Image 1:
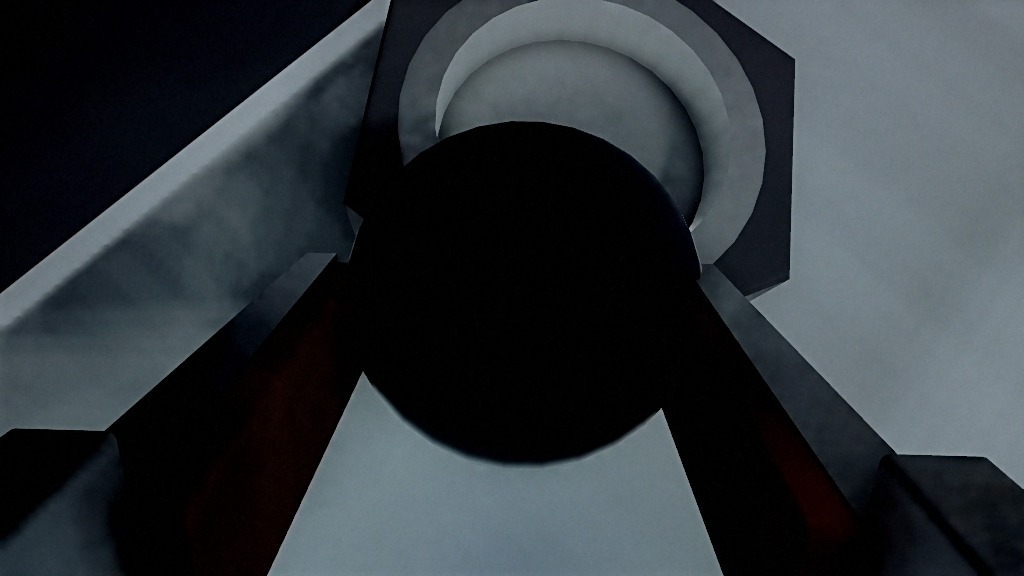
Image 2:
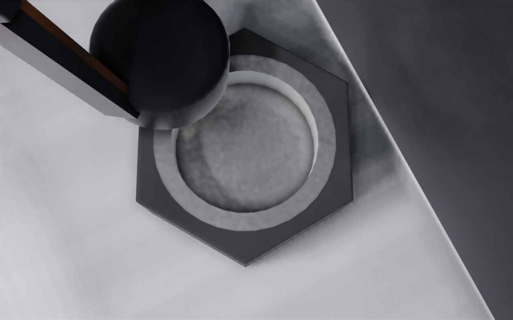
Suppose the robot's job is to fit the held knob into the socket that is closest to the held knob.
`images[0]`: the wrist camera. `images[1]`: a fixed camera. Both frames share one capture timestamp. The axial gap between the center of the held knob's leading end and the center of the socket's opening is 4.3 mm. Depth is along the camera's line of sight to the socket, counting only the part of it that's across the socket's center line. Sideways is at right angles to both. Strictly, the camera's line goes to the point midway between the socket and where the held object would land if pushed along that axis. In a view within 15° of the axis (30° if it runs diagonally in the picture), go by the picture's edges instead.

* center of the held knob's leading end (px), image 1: (522, 315)
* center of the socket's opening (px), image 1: (586, 123)
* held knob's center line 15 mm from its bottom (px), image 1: (524, 284)
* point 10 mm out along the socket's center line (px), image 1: (599, 90)
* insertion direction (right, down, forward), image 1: [-0.10, 0.27, 0.96]
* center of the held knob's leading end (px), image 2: (164, 70)
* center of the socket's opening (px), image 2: (244, 139)
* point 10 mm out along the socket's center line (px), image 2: (244, 131)
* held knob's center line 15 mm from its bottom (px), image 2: (160, 49)
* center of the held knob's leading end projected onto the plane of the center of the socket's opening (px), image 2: (166, 75)
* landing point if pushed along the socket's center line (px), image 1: (519, 321)

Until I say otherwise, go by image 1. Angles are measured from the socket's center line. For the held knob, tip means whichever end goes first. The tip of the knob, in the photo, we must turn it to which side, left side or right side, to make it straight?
left

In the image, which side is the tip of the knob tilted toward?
Right

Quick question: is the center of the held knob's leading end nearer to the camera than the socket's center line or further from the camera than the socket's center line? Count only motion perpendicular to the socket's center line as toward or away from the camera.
nearer

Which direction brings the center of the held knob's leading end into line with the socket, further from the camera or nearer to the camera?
further

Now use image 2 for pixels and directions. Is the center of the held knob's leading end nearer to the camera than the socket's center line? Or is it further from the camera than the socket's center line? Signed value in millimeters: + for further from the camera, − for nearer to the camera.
29

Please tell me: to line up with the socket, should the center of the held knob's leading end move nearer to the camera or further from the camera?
nearer
